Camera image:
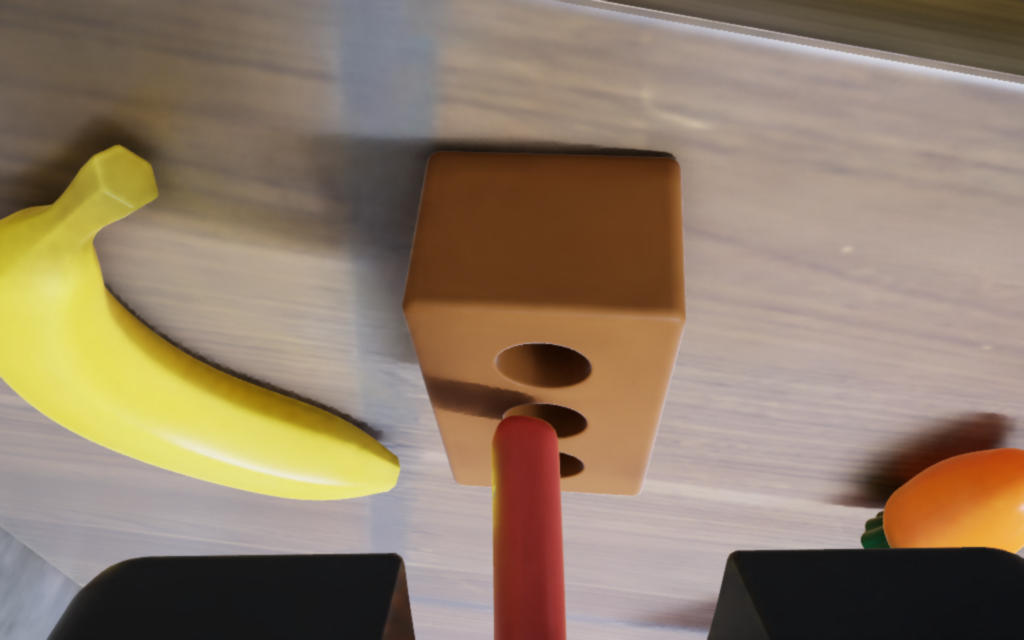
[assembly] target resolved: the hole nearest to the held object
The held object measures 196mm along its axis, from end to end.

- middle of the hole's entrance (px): [544, 421]
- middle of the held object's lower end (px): [524, 424]
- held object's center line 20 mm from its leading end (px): [519, 502]
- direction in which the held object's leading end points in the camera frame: [0.06, -0.75, 0.66]
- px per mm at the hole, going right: 4.2
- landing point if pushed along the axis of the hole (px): [525, 407]
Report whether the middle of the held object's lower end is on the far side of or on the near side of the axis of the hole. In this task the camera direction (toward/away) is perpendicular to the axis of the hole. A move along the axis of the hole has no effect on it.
near side
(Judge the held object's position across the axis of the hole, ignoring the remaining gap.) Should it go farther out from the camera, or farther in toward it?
Farther out from the camera, 6.9 mm.
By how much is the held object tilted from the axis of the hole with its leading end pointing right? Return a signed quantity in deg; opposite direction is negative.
-0.9
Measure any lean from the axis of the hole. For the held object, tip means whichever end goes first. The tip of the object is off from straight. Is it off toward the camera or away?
away
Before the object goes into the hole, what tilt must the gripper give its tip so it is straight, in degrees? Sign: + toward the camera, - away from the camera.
+9.9°
